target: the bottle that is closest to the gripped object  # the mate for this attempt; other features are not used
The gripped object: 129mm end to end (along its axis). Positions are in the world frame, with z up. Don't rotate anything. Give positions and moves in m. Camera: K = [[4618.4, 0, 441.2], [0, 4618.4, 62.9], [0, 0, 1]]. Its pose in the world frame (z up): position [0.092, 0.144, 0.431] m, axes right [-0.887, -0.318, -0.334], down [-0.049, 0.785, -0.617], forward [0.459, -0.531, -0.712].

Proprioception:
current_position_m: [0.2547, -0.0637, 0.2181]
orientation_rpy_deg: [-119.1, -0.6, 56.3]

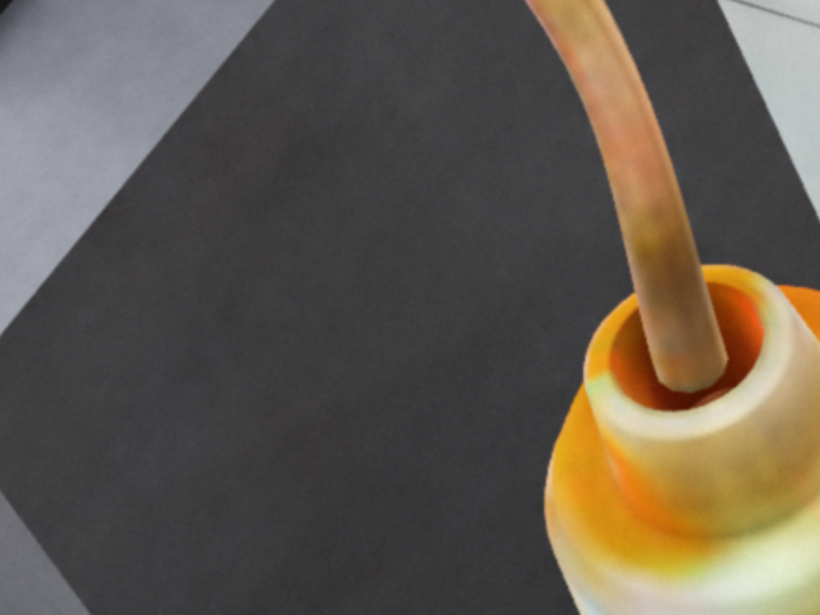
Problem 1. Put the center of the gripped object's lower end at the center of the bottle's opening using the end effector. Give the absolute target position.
[0.2561, -0.0659, 0.2179]
